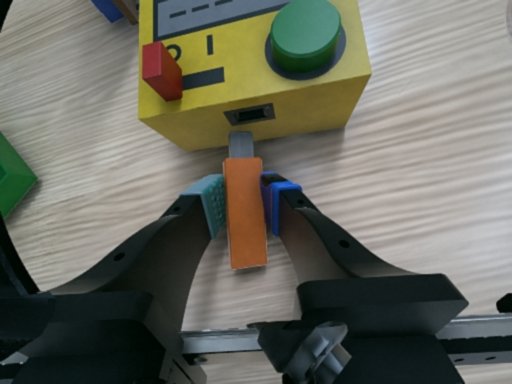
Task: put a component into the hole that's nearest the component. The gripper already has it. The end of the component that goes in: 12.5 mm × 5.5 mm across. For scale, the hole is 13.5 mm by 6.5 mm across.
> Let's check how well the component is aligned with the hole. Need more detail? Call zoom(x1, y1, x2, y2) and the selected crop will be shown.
zoom(170, 80, 310, 220)
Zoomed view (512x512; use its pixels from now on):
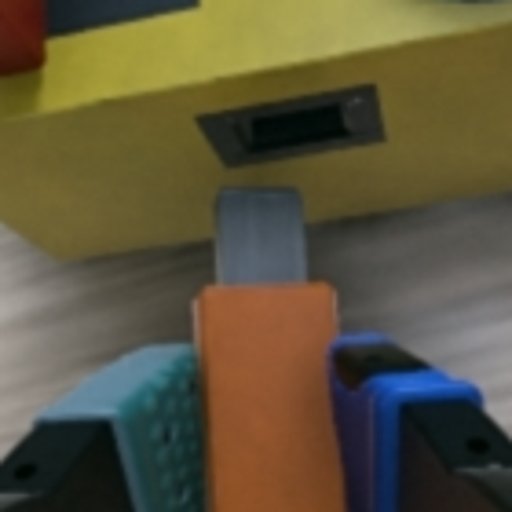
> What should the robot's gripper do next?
Tilt the component's tail end 13° towards the camera, pivoting on its leading end. Twist it 23° counterclockwise, as seen from its tail end. Move the component 6.0 mm right and 7.8 mm towards the camera. Then push it straight in.
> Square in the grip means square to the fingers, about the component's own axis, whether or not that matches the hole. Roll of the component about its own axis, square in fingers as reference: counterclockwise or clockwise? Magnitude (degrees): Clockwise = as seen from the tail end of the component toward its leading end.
clockwise, 14°
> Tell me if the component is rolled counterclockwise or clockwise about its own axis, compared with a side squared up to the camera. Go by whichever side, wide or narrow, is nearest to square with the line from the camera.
clockwise
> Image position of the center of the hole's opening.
(294, 129)
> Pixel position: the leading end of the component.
(256, 190)
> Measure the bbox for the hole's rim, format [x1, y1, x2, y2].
[234, 104, 351, 152]
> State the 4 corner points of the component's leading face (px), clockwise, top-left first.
(215, 185), (302, 185), (294, 194), (211, 195)
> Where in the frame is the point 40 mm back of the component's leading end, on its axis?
(274, 464)
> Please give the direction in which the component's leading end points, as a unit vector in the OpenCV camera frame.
[-0.06, -1.00, -0.05]
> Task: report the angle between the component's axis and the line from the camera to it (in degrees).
77°
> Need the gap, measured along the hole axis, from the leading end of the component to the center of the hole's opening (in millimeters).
4.6 mm
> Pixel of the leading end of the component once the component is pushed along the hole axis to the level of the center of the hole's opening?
(254, 161)
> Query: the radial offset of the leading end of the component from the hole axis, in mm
9.8 mm
